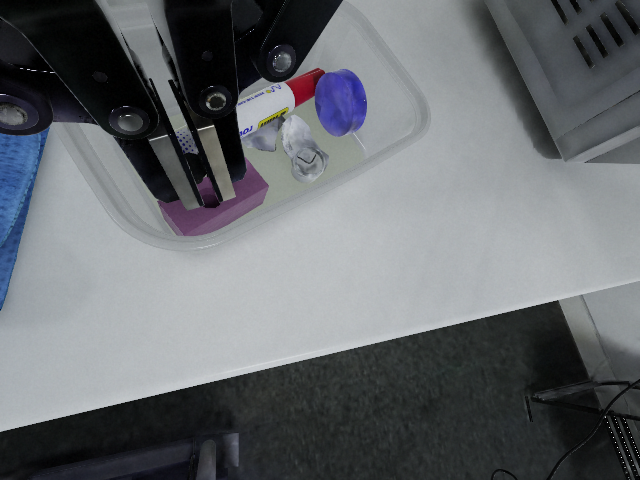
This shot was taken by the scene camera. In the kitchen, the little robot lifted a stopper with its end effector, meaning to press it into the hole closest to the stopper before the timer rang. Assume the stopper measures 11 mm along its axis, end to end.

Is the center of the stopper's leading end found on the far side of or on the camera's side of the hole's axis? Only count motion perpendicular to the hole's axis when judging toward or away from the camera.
Camera's side
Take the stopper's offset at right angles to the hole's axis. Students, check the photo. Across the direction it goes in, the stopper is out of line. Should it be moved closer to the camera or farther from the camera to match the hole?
Farther
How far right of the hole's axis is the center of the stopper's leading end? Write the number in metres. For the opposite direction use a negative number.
-0.005
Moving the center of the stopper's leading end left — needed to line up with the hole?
No
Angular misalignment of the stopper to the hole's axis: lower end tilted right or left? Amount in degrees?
Right, 5°
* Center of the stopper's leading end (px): [195, 178]
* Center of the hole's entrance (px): [209, 198]
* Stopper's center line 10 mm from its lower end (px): [191, 166]
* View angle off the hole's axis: 26°
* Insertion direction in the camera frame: [-0.34, 0.32, 0.88]
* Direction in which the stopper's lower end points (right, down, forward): [-0.26, 0.27, 0.93]
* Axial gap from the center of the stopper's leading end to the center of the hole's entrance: 0.020 m
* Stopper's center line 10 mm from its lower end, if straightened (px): [194, 165]
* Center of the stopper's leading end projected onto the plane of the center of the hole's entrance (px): [197, 200]
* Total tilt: 6°
